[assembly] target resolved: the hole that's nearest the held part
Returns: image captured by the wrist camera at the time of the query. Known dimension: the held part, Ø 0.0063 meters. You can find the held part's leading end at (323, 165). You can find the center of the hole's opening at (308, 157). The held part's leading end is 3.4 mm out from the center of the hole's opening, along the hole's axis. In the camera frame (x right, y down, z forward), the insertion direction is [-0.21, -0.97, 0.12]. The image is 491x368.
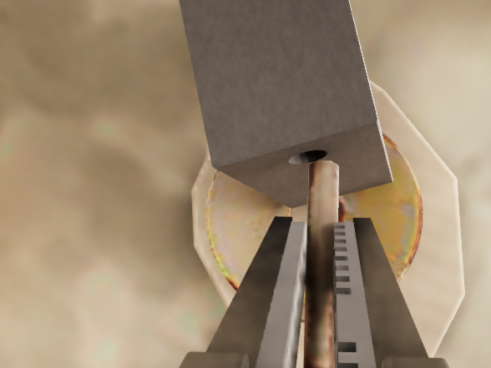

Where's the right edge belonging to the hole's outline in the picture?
(327, 152)

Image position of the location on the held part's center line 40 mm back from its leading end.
(320, 359)

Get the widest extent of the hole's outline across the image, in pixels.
39 px

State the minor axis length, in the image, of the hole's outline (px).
11 px

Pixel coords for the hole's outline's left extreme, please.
(288, 161)

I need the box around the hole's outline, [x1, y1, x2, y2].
[289, 150, 327, 164]

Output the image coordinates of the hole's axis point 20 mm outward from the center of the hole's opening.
(328, 245)

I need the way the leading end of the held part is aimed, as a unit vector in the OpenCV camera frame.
[0.02, -0.97, 0.25]

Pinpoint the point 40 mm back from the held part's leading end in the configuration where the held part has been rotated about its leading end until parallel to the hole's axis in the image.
(366, 353)

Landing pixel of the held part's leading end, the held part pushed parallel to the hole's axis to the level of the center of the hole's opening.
(320, 150)

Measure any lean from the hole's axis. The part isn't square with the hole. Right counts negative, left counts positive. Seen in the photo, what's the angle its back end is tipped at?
13°

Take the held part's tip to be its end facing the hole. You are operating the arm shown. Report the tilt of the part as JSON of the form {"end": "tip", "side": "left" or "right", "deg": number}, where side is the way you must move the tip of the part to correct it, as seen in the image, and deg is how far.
{"end": "tip", "side": "left", "deg": 13}

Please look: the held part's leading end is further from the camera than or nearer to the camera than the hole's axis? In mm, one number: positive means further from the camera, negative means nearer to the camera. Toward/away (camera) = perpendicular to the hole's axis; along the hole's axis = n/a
-2.8

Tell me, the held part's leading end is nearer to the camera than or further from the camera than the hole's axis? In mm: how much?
Nearer, 2.8 mm

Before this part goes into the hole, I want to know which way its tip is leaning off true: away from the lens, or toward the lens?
Away from the lens
